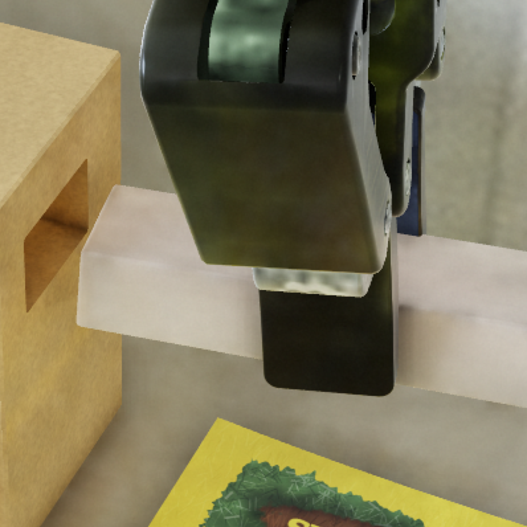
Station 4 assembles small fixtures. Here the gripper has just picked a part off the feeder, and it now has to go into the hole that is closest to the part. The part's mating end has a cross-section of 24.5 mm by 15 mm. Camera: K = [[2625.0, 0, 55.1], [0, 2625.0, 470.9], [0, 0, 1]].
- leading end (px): x=94, y=253
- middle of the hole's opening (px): x=57, y=235
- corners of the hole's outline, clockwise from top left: x=87, y=156, x=88, y=230, x=26, y=314, x=23, y=240
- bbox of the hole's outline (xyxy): [23, 156, 88, 314]
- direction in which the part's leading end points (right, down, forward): [-0.97, -0.18, 0.17]
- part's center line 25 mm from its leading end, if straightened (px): x=231, y=290
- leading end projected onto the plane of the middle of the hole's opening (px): x=57, y=243
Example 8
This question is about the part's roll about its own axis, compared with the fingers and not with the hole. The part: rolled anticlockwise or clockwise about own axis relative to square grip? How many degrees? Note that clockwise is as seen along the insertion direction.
clockwise, 8°
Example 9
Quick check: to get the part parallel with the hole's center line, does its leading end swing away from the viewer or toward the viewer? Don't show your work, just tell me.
away
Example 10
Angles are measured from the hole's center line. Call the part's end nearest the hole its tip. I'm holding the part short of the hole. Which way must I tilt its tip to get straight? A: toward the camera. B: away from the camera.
B
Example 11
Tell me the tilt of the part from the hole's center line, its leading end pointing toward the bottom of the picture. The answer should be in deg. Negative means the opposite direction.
+5
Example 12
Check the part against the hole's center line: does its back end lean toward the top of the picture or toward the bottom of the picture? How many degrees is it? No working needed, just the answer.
up, 5°
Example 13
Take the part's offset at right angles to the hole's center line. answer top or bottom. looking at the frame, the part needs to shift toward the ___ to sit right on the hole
top
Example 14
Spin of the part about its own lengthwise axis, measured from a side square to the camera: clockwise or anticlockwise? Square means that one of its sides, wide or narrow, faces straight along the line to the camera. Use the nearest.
anticlockwise
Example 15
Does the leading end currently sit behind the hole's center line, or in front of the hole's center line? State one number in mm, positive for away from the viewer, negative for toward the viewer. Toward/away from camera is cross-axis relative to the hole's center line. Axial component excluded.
+1
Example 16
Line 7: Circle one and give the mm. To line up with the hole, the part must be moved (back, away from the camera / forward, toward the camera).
Forward, toward the camera, 1 mm
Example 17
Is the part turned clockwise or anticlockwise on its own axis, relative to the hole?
clockwise
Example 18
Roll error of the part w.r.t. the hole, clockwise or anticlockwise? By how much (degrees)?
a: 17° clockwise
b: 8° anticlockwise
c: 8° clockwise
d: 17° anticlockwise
c
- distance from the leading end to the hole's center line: 2 mm
